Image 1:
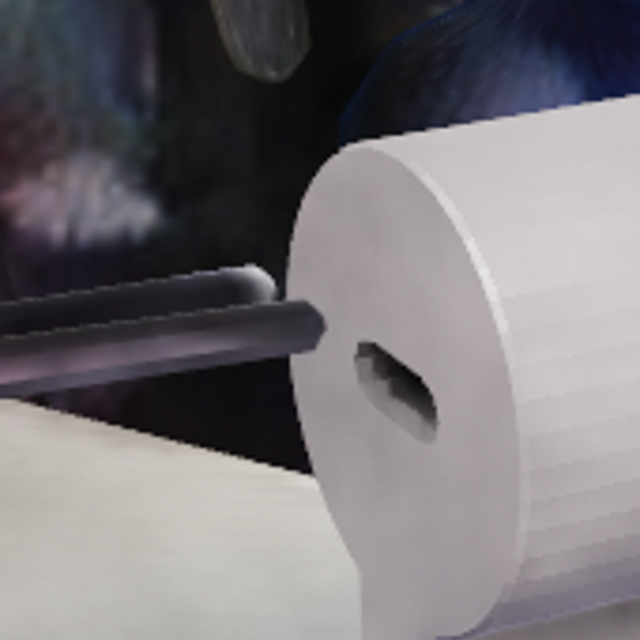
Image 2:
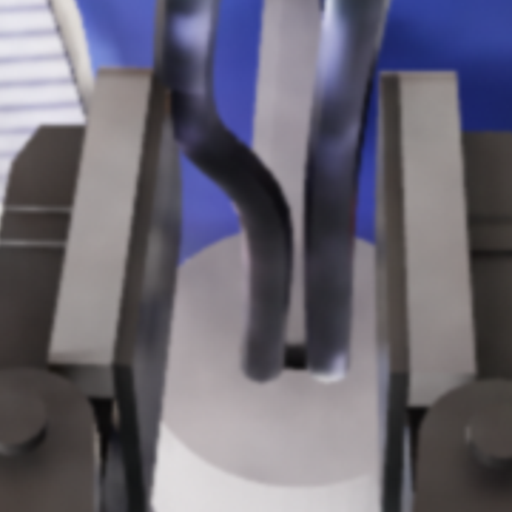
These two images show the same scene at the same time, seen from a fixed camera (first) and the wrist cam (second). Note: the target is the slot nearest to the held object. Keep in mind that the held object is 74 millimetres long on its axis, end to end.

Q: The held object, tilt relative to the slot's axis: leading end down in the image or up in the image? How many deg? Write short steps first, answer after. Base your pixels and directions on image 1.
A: Leading end at [296, 305]
20 mm back along its center line: [40, 343]
If it were straight, that would be at [40, 354]
The difference has a component of 10.8 px up in the image
At about 14.44 px/mm, that's 10.8 / 14.44 = 0.7 mm
Its rear end leans asin(0.7 / 20) = 2° that way, so its leading end points down in the image
Answer: Down, 2°
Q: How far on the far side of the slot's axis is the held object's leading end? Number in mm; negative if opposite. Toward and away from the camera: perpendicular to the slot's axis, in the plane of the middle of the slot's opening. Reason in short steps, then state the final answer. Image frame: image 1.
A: Image 1: leading end at [296, 305], slot at [395, 390]
Image 2: leading end at [294, 373], slot at [295, 350]
Let g be the gap along the axis, d the offset away from image 1's camera, and s the offset downward in image 1
s ≈ -7.4 mm
In image 1 it looks 5.8 mm out along the axis: 0.9 g + 0.44 d + 0.01 s = 5.8
In image 2 it looks 0.1 mm across the axis (right is positive): 0.88 d - 0.48 s = 0.1
Solving: g = 8.4 mm, d = -3.9 mm
Answer: -3.9
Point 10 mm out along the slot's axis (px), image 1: [274, 415]
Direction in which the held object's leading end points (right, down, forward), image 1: [0.91, -0.08, 0.41]
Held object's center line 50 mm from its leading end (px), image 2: [310, 99]
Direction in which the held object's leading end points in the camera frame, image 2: [0.01, 0.56, 0.83]
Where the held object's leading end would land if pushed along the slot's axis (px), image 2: [292, 412]
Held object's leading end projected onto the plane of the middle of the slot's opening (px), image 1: [398, 286]
